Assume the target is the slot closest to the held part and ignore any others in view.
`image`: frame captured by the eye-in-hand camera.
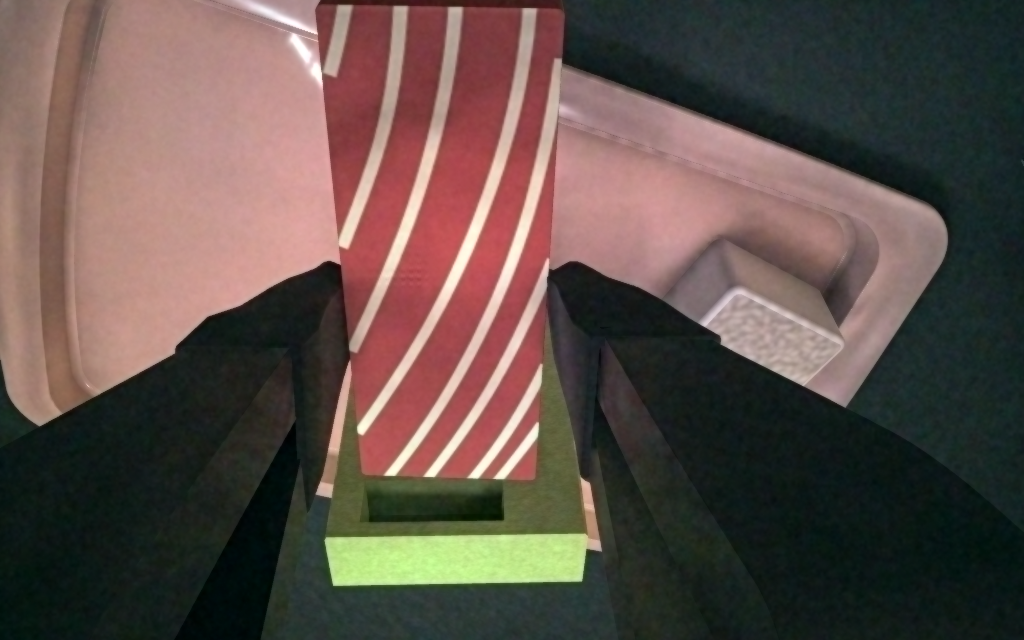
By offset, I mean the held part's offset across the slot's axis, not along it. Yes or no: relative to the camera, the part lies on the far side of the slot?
No

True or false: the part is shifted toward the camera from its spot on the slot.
True

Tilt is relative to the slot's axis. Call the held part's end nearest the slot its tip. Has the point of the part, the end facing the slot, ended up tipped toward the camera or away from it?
Toward the camera

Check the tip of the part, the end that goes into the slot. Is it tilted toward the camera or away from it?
Toward the camera

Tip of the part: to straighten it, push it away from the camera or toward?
Away

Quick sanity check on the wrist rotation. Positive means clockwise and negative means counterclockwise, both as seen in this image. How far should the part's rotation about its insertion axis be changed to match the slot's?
-2°

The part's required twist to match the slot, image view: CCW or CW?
CCW

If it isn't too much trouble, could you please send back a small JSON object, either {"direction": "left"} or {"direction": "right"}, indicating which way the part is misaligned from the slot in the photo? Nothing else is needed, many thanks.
{"direction": "right"}

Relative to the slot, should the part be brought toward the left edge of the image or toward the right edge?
It should be brought toward the left edge.

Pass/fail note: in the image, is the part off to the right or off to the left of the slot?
Off to the right

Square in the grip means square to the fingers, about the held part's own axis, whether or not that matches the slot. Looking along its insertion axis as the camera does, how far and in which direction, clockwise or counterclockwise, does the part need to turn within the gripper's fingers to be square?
It needs to turn 2° counterclockwise in the fingers.
